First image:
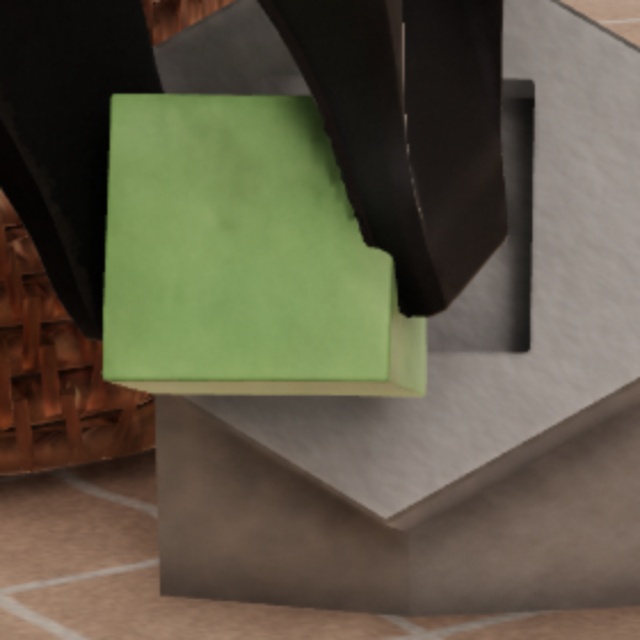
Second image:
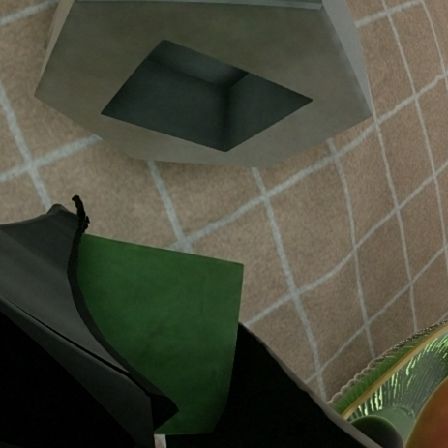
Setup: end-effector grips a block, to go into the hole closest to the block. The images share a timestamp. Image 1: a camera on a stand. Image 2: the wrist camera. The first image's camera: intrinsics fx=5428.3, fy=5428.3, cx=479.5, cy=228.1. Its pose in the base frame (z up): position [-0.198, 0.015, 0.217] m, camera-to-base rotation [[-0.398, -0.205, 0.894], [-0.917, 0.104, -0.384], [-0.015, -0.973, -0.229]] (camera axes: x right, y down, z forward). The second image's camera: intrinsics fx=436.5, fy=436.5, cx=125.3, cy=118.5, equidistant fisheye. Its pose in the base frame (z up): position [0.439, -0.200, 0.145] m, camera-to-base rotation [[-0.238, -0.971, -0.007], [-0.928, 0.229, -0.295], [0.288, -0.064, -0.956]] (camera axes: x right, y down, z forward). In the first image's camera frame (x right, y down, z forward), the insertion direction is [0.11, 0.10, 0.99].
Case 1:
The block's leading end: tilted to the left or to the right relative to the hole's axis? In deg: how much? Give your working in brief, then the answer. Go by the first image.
Leading end at (290, 260)
30 mm back along its center line: (253, 237)
If it were straight, that would be at (252, 236)
The difference has a component of 0.9 px to the right
At about 8.36 px/mm, that's 0.9 / 8.36 = 0.1 mm
Its rear end leans asin(0.1 / 30) = 0° that way
=> 0°

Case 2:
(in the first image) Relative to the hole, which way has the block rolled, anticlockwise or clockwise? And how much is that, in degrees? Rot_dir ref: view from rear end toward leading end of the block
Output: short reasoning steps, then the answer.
Across its leading end, its midline runs from (287, 396) to (292, 124)
Matched to the hole, that would run from (287, 396) to (293, 124)
So it's rolled about 0°
=> 0°

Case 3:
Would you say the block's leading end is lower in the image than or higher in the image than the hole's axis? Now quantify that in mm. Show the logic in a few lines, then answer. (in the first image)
Leading end at (290, 260), hole at (392, 213)
Gap along the axis ≈ 33.5 mm
Pushed straight in, it lands at (328, 283)
Its miss has a component of 69.1 px toward the bottom of the picture
Scale that way ≈ 7.66 px/mm
Offset = 69.1 / 7.66 = 9.0 mm
=> 9.0 mm lower

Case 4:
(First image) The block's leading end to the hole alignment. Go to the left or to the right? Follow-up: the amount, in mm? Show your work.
Leading end at (290, 260), hole at (392, 213)
Gap along the axis ≈ 33.5 mm
Pushed straight in, it lands at (328, 283)
Its miss has a component of 64.2 px to the left
Scale that way ≈ 7.63 px/mm
Offset = 64.2 / 7.63 = 8.4 mm
=> 8.4 mm right

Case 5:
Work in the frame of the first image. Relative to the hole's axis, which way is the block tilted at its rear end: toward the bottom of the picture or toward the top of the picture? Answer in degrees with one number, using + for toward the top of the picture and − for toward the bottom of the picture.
0

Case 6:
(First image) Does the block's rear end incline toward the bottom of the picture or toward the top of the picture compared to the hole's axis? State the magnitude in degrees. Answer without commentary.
0°

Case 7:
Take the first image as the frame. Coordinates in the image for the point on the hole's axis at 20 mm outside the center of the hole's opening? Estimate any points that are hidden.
(372, 198)

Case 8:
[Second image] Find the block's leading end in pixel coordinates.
(129, 253)

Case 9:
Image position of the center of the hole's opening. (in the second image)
(200, 107)

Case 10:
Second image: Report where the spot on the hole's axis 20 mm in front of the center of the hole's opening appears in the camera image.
(192, 191)

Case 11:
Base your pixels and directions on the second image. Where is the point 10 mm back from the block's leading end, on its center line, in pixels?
(122, 300)

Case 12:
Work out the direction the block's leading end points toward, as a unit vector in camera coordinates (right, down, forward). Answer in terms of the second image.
[0.15, -0.89, 0.44]

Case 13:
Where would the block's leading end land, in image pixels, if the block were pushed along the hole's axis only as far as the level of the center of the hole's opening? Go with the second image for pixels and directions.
(150, 112)

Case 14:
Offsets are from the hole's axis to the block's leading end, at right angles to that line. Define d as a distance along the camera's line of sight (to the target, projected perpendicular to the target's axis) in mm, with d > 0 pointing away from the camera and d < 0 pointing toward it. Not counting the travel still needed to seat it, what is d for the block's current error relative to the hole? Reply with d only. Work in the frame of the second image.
5.1
